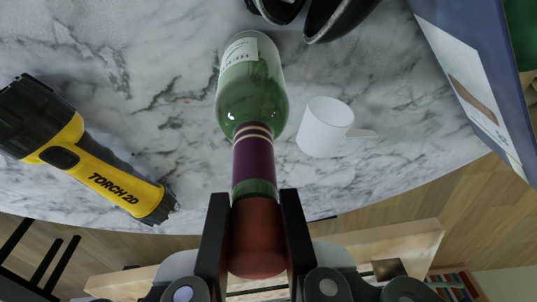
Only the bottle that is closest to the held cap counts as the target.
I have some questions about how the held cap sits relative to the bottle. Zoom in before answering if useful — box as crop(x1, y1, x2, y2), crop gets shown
crop(200, 140, 330, 270)
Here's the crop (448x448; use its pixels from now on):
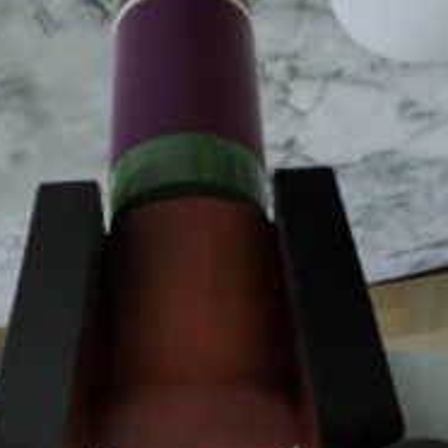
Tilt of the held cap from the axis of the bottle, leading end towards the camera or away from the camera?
away
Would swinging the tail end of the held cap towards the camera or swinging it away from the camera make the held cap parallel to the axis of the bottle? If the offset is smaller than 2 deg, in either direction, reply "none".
away
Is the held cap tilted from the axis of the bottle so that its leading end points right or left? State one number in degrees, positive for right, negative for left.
-0.3
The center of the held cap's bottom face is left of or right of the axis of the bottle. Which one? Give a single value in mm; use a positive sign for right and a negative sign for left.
0
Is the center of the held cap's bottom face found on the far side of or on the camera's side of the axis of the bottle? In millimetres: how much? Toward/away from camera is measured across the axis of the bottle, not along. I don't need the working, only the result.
0 mm
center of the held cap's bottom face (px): (193, 259)
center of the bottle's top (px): (189, 231)
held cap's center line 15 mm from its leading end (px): (197, 373)
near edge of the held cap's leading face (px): (191, 196)
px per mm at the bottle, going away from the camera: 4.6
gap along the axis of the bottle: 4 mm
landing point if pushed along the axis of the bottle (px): (192, 230)
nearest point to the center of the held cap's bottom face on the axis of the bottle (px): (190, 260)
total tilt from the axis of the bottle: 3.4 deg
